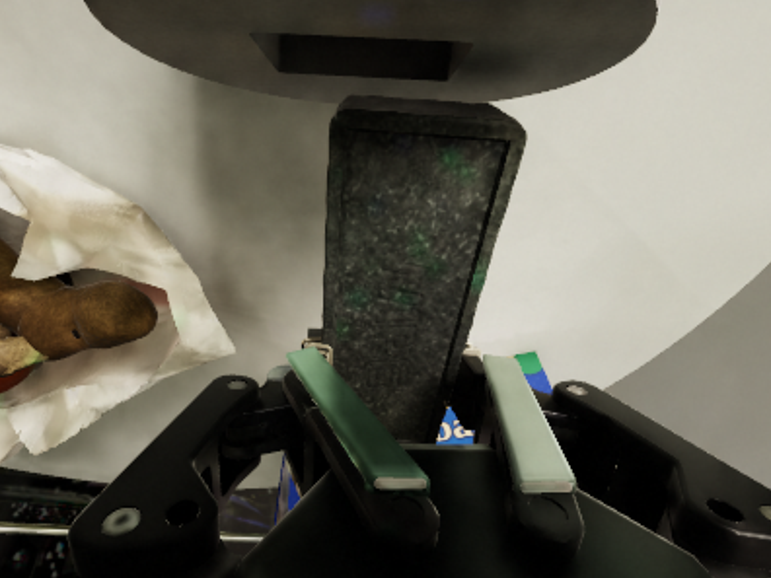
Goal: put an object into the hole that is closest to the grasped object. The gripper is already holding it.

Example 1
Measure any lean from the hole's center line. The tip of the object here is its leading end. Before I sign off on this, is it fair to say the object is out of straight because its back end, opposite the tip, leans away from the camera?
Yes
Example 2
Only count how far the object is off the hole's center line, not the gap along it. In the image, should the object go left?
Yes
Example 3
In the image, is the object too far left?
No
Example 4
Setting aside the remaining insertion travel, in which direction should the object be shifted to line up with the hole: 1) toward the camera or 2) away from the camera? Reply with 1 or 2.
1
